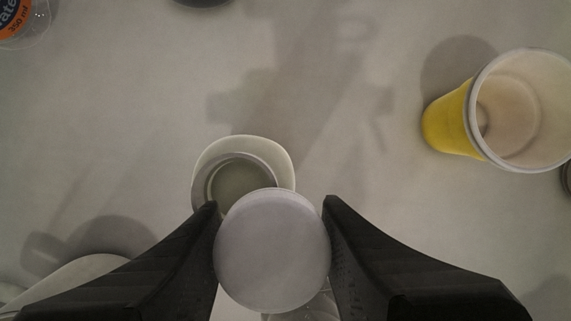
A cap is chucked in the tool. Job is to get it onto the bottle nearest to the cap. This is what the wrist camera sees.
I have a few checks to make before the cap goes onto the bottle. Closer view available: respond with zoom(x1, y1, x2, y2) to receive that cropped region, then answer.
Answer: zoom(150, 1, 470, 321)
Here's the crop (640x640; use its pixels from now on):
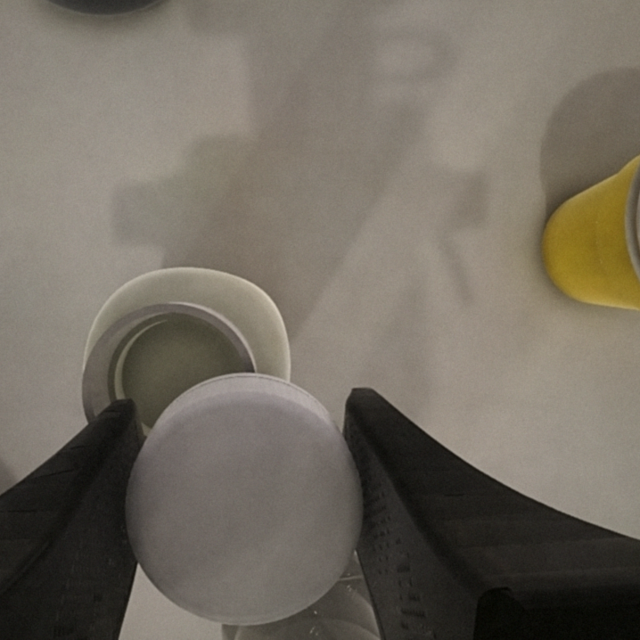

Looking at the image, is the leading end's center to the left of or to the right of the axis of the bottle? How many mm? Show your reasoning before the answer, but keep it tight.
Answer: Leading end at (245, 476), bottle at (170, 390)
Gap along the axis ≈ 4.1 mm
Pushed straight on, it lands at (245, 471)
Its miss has a component of 75.6 px right
Scale that way ≈ 5.25 px/mm
Offset = 75.6 / 5.25 = 14.4 mm
Final answer: right, 14.4 mm

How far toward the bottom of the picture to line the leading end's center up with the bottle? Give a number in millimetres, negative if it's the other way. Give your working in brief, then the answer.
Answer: Leading end at (245, 476), bottle at (170, 390)
Gap along the axis ≈ 4.1 mm
Pushed straight on, it lands at (245, 471)
Its miss has a component of 81.2 px toward the bottom of the picture
Scale that way ≈ 5.22 px/mm
Offset = 81.2 / 5.22 = 15.6 mm
Final answer: -15.6

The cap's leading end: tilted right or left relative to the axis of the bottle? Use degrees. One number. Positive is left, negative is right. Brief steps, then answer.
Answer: Leading end at (245, 476)
10 mm back along its center line: (245, 495)
If it were straight, that would be at (246, 492)
The difference has a component of 0.9 px left
At about 5.91 px/mm, that's 0.9 / 5.91 = 0.2 mm
Its back end leans asin(0.2 / 10) = 1° that way, so its leading end points right
Final answer: -1

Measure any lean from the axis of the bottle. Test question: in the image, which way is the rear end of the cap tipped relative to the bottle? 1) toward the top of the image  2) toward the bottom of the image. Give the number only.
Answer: 2

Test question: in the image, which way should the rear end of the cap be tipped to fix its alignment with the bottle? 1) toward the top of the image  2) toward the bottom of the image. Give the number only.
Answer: 1

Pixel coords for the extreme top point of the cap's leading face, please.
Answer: (245, 372)

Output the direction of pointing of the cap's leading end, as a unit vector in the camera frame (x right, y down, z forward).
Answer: [-0.03, -0.07, 1.00]

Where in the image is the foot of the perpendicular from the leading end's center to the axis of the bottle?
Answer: (167, 393)
